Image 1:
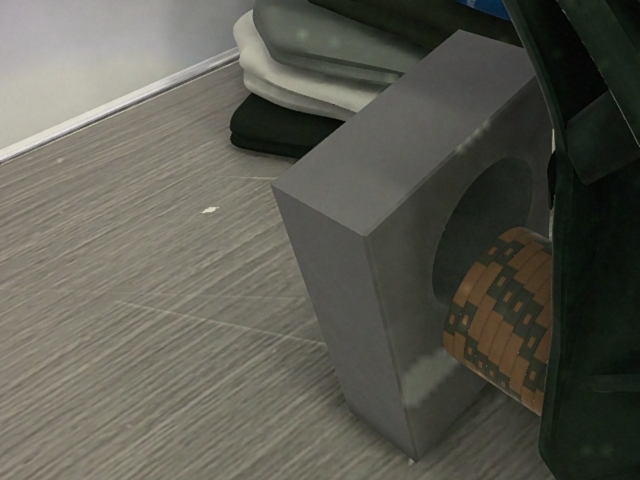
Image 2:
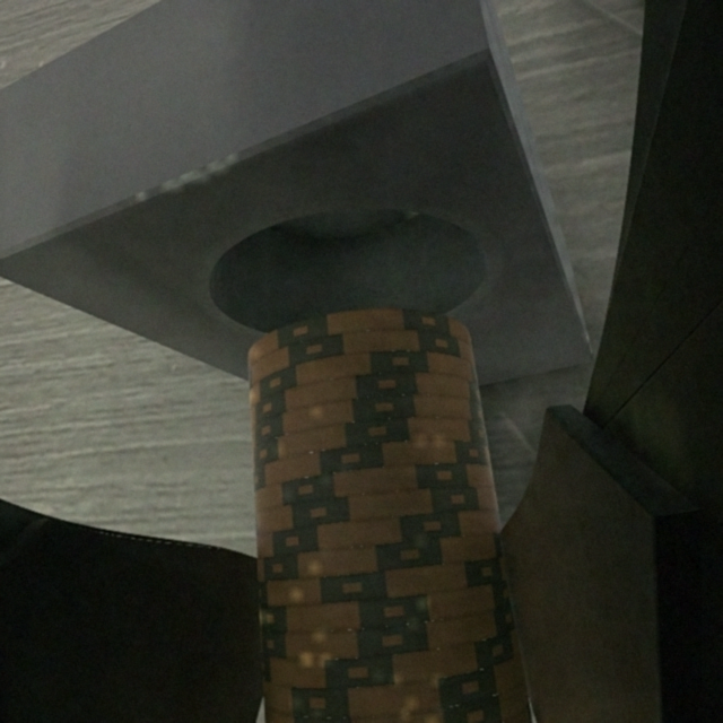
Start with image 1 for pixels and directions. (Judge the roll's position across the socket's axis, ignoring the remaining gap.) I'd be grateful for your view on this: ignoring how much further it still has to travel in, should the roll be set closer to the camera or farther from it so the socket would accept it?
closer
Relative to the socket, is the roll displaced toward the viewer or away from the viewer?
Away from the viewer
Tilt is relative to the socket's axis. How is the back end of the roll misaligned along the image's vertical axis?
Tilted down
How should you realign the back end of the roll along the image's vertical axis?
Tilt it up
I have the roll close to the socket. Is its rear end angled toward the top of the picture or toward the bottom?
Bottom
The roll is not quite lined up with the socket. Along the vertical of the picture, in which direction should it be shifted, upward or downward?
Upward
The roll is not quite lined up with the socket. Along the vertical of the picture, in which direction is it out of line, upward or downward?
Downward
